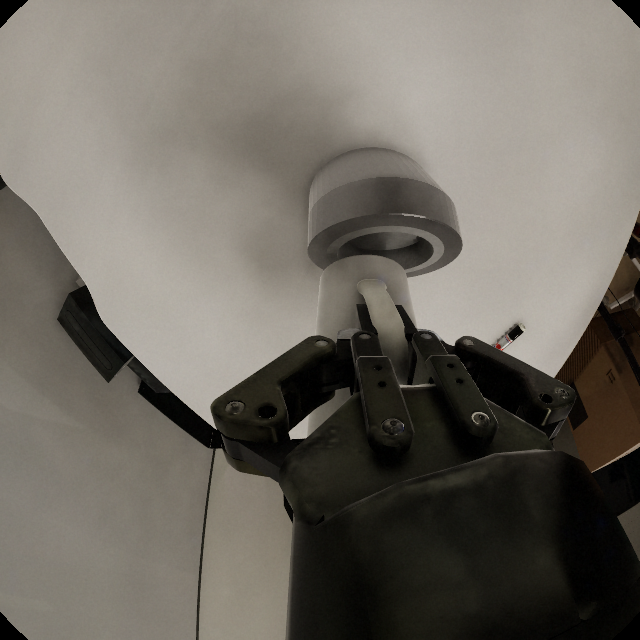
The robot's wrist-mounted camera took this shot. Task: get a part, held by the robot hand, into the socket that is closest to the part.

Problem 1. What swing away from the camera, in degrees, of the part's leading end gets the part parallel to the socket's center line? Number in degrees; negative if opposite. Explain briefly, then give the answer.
If it were straight, the part would be seen about 71° from end-on
It's seen about 58° from end-on
Its rear end leans 71 - 58 = 13° towards the camera, so its leading end points away from the camera
Answer: -13

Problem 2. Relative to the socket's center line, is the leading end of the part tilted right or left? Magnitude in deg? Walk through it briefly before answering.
Leading end at (363, 279)
20 mm back along its center line: (364, 301)
If it were straight, that would be at (364, 303)
The difference has a component of 1.0 px right
At about 1.27 px/mm, that's 1.0 / 1.27 = 0.8 mm
Its rear end leans asin(0.8 / 20) = 2° that way, so its leading end points left
Answer: Left, 2 deg

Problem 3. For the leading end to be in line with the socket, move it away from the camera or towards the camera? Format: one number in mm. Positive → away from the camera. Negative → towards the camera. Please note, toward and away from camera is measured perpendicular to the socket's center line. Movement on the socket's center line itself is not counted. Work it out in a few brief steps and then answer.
Leading end at (363, 279), socket at (385, 254)
Gap along the axis ≈ 12.1 mm
Pushed straight in, it lands at (362, 266)
Its miss has a component of 10.2 px away from the camera
Scale that way ≈ 0.49 px/mm
Offset = 10.2 / 0.49 = 20.8 mm
Answer: -20.8

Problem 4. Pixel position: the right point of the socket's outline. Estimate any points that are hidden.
(433, 253)

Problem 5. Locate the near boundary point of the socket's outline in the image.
(386, 231)

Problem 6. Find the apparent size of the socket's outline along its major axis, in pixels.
96 px

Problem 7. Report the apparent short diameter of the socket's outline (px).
40 px

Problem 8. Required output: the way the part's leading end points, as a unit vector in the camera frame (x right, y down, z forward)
[0.01, -0.91, 0.41]
